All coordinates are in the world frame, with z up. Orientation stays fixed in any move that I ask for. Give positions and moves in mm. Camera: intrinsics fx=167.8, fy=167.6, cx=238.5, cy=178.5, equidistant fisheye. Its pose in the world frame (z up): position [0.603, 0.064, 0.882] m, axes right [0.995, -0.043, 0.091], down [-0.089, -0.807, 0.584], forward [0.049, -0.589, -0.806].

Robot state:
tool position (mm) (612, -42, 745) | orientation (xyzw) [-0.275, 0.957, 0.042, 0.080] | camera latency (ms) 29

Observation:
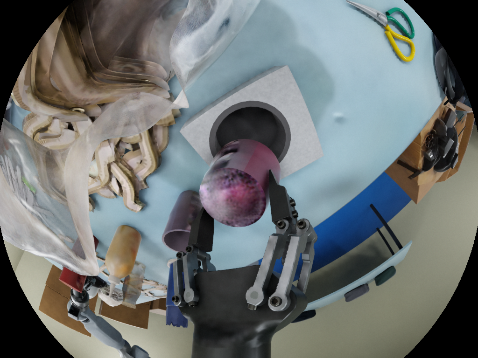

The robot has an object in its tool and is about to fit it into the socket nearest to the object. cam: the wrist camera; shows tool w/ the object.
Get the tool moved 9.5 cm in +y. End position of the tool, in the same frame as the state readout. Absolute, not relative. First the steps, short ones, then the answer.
Now at (612, -42, 745)
Move by (0, 95, 0)
x: 612 + 0 = 612
y: -42 + 95 = 53
z: 745 + 0 = 745
=> (612, 53, 745)
